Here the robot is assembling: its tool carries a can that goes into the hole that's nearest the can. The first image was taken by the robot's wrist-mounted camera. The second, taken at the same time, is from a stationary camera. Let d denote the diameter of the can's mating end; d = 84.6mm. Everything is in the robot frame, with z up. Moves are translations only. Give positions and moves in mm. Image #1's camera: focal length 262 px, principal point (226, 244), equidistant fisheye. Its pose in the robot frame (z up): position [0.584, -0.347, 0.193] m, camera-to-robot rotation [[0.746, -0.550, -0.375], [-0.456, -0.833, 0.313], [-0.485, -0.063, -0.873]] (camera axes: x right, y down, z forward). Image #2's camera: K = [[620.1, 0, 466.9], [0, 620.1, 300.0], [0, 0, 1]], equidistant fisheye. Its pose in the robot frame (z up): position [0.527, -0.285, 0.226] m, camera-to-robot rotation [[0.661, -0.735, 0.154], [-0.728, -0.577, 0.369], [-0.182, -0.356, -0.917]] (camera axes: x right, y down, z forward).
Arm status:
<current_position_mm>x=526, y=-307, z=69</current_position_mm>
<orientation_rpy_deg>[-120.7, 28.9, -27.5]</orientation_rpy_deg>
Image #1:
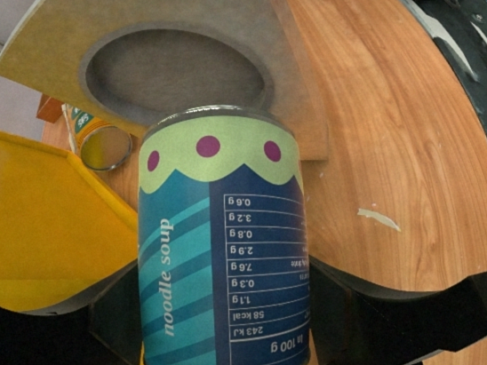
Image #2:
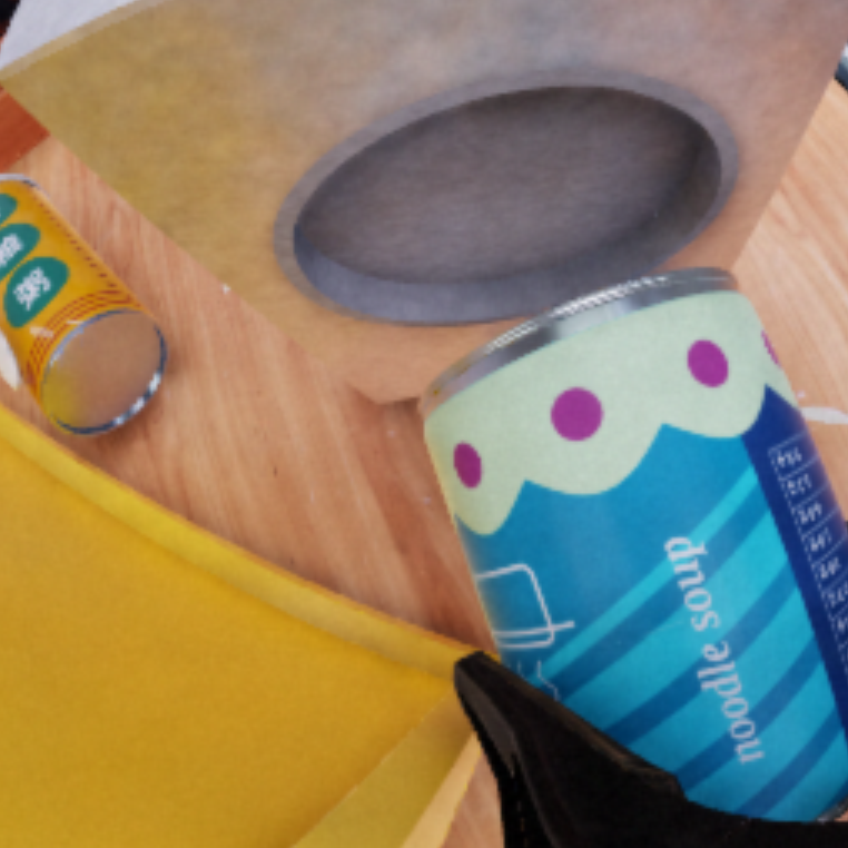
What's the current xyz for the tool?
x=526, y=-307, z=69
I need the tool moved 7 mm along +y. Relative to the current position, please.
x=0, y=7, z=0
